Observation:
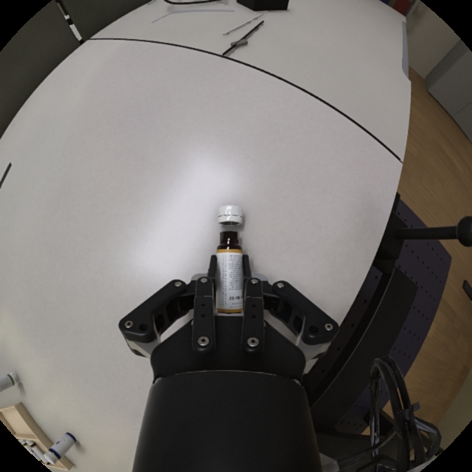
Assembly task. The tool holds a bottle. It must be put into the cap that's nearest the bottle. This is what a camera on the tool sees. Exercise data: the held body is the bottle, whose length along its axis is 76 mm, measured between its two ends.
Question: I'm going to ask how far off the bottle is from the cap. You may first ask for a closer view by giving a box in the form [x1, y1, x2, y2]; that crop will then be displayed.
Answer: [180, 190, 300, 310]
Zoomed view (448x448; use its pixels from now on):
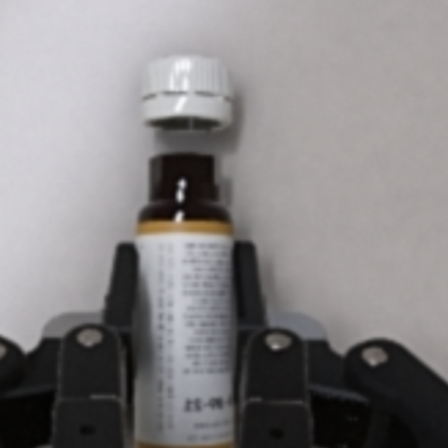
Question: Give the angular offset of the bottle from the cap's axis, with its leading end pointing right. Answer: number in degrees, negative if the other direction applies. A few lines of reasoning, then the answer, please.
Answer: Leading end at (185, 159)
50 mm back along its center line: (184, 363)
If it were straight, that would be at (183, 363)
The difference has a component of 1.2 px right
At about 4.11 px/mm, that's 1.2 / 4.11 = 0.3 mm
Its back end leans asin(0.3 / 50) = 0° that way
Final answer: 0
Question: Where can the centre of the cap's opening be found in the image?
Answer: (186, 124)
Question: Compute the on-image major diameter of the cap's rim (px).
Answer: 74 px
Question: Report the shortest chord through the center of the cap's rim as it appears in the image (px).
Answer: 14 px
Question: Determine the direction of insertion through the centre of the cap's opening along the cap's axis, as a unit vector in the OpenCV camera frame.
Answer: [0.01, -0.99, 0.13]
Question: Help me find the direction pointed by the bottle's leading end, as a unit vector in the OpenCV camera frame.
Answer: [0.00, -0.99, 0.17]
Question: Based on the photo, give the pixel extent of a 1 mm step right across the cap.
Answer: 4.0
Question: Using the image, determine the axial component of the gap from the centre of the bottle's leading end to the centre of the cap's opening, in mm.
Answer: 8.9 mm
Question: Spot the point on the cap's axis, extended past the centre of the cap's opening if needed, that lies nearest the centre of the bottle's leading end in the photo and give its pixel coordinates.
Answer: (185, 159)
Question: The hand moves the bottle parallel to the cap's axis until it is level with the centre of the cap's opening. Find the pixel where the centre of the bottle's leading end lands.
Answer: (186, 123)
